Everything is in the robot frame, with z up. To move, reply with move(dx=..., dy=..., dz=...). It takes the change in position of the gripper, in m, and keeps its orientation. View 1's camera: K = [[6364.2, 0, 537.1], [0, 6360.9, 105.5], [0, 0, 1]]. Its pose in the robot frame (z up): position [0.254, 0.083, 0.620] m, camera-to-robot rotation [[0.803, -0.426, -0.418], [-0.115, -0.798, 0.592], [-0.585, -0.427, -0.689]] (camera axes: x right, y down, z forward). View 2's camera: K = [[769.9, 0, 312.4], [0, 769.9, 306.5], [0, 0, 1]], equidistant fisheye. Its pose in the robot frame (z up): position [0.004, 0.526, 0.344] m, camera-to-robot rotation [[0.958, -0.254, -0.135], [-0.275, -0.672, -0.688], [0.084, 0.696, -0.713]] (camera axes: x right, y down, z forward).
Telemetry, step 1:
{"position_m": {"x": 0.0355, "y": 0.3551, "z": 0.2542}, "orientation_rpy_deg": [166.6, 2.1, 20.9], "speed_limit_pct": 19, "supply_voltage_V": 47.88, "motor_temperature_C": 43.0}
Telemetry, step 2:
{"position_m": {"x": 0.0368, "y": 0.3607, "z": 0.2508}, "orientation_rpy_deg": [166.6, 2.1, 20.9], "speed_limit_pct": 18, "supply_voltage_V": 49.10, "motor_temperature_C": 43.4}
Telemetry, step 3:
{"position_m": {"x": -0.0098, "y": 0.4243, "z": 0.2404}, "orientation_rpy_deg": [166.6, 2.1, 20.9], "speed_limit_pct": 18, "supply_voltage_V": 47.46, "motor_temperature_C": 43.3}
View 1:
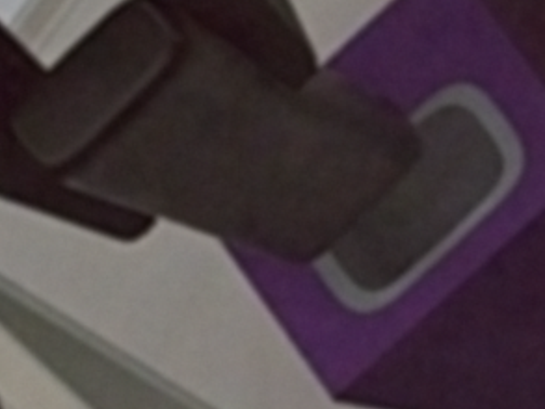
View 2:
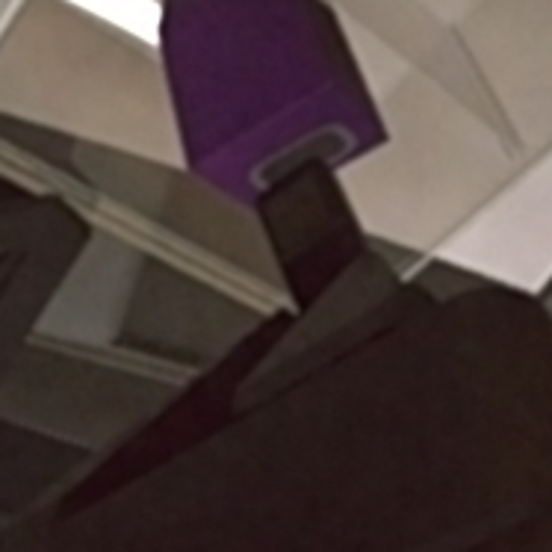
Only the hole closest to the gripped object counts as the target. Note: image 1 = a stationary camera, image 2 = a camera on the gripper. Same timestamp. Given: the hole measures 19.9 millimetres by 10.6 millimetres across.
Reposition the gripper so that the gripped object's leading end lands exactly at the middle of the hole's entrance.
move(dx=0.0031, dy=0.0001, dz=-0.0066)
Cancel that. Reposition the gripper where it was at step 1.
move(dx=0.0453, dy=-0.0692, dz=0.0138)
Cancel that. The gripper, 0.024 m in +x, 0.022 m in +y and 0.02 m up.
move(dx=0.0240, dy=0.0220, dz=0.0200)
